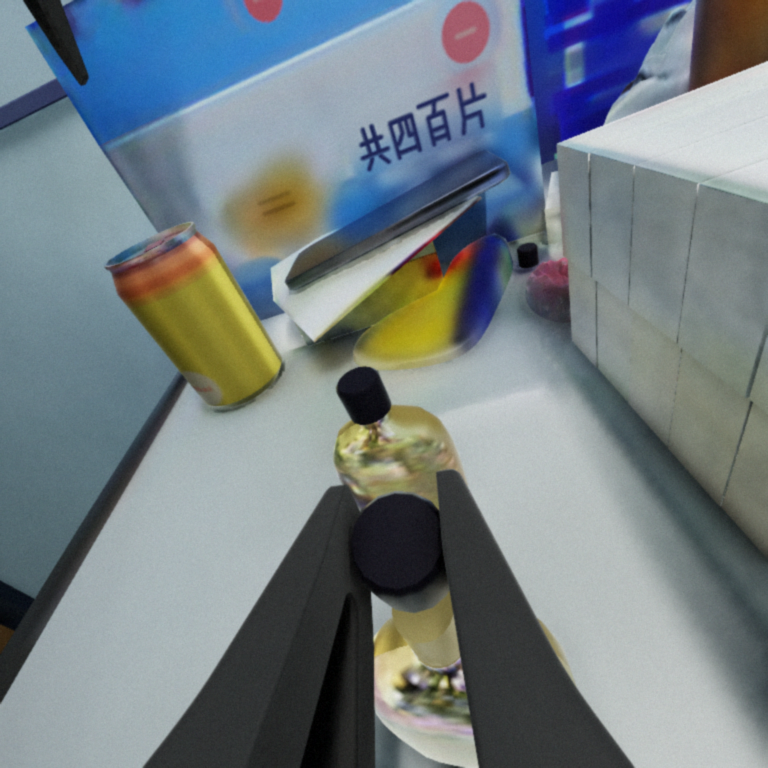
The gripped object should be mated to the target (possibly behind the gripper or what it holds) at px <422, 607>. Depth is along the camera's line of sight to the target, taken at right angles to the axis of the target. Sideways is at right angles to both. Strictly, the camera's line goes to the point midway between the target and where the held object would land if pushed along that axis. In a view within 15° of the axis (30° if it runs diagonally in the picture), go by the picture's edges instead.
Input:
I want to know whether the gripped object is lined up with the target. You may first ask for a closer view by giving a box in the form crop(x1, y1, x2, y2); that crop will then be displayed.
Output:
crop(290, 440, 540, 690)
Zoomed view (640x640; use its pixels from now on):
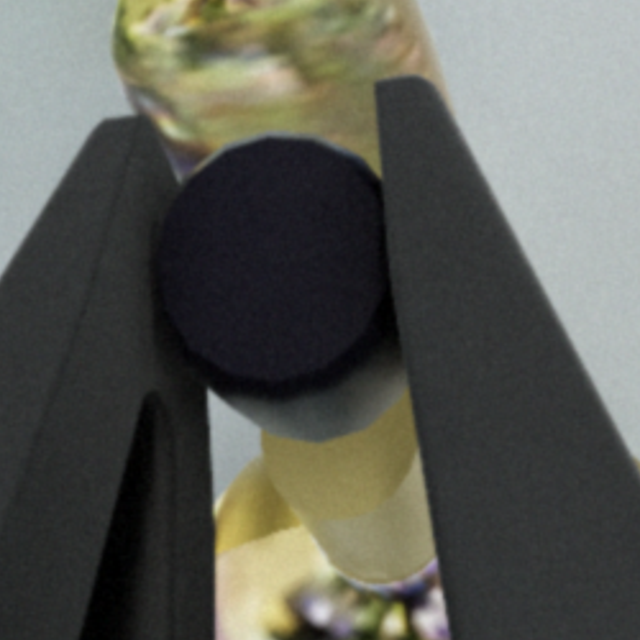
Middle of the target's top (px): [338, 427]
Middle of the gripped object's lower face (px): [311, 314]
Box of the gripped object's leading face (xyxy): [200, 200, 427, 444]
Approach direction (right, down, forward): [0.33, 0.75, 0.58]
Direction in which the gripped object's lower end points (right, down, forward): [0.21, 0.59, 0.78]
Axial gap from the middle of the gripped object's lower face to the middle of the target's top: 10.1 mm
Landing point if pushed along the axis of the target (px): [352, 383]
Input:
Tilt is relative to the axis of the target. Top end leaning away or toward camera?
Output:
toward
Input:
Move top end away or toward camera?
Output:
away
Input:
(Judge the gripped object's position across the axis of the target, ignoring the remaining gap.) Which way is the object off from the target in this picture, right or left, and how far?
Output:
Right, 2.4 mm
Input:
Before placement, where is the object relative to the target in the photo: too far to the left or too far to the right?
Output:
It's too far to the right.
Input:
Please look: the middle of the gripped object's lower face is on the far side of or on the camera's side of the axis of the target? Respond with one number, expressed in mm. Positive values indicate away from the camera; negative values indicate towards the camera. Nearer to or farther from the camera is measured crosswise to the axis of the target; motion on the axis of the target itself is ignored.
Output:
1.9
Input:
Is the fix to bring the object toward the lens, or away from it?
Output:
Toward the lens, 1.9 mm.
